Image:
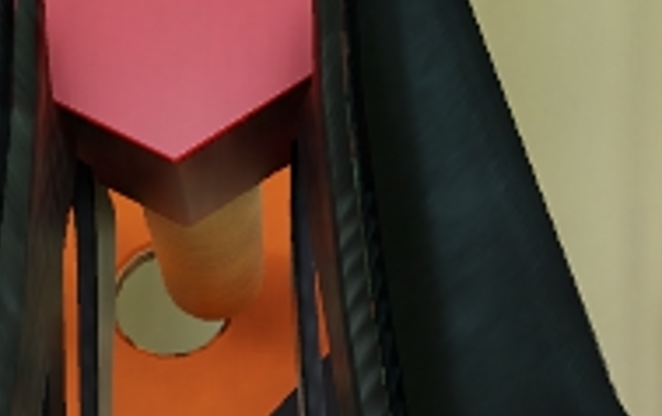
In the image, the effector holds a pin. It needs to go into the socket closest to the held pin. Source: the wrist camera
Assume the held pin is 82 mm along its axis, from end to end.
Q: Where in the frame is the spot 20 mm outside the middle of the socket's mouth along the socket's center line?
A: (149, 197)

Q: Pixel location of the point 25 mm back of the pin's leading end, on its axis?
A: (204, 215)

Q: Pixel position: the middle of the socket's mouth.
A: (170, 297)

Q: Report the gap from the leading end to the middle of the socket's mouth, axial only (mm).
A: 3.7

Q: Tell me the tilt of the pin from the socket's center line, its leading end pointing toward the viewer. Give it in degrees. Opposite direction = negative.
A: -13

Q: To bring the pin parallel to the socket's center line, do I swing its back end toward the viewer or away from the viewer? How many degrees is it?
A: 13° away

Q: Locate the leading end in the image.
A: (213, 274)

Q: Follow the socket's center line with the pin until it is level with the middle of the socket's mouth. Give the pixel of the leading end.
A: (216, 291)

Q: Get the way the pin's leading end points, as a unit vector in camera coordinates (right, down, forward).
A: [0.09, 0.18, 0.98]

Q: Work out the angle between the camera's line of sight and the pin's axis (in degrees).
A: 10
